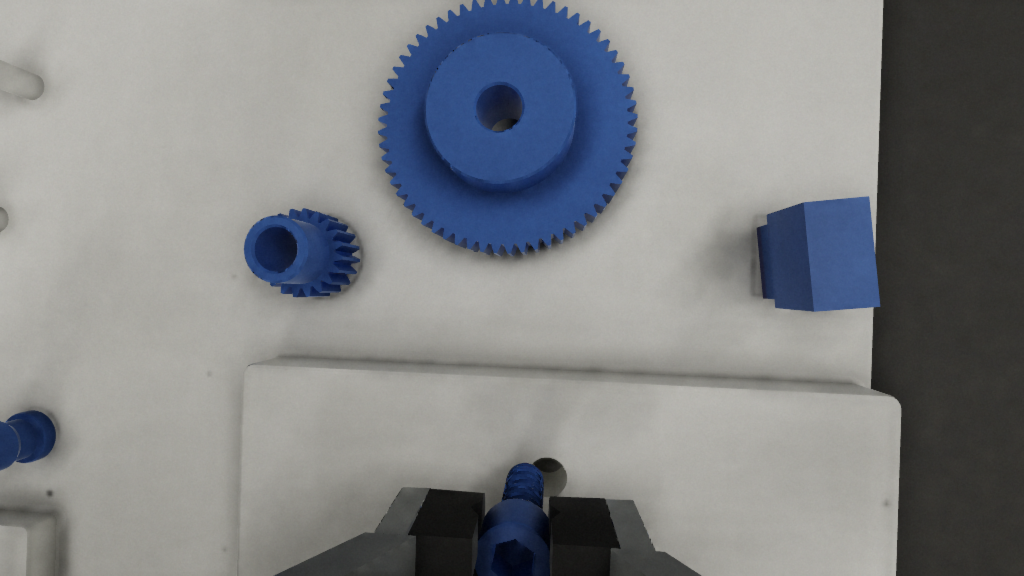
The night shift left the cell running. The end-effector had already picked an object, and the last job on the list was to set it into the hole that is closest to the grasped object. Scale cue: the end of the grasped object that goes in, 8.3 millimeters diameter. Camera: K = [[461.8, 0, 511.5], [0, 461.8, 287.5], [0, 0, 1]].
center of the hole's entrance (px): (547, 477)
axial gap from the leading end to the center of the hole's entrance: 4.4 mm

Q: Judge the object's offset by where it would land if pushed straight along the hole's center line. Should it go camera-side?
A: No.

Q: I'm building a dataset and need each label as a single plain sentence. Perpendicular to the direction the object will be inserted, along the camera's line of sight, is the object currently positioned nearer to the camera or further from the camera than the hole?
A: It is positioned nearer to the camera.
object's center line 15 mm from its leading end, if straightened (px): (519, 512)
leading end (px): (525, 479)
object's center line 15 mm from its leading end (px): (519, 515)

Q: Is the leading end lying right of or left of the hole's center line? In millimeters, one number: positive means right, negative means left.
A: -4.8

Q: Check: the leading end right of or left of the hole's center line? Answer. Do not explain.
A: left
